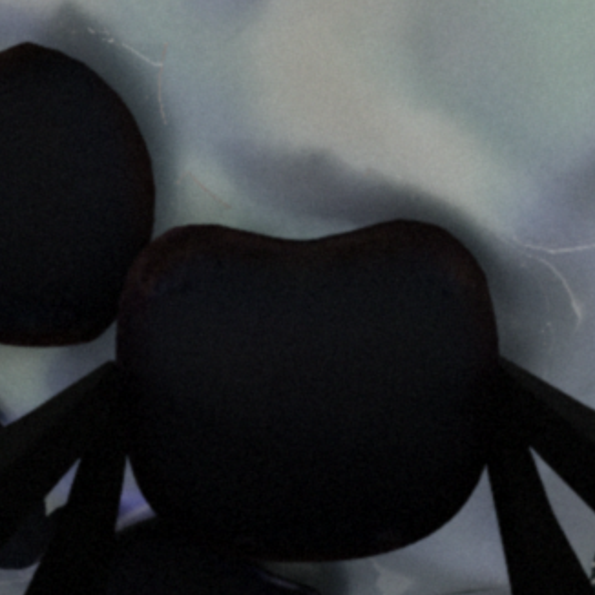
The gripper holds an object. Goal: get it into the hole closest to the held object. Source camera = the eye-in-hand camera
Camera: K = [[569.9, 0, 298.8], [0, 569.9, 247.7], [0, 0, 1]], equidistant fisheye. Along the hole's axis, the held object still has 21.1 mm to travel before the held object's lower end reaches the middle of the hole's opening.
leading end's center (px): (304, 399)
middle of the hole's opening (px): (367, 395)
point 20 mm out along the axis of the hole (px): (376, 443)
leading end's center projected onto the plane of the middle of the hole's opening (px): (304, 351)
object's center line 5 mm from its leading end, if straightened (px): (304, 413)
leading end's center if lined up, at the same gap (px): (377, 446)
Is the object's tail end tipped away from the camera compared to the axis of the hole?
no
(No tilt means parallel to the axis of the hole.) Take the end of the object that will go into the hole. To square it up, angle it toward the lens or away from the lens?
Toward the lens
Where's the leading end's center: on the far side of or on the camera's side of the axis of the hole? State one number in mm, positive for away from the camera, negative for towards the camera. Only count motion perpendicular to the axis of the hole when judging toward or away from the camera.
-13.9
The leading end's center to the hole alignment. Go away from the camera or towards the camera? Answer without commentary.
away
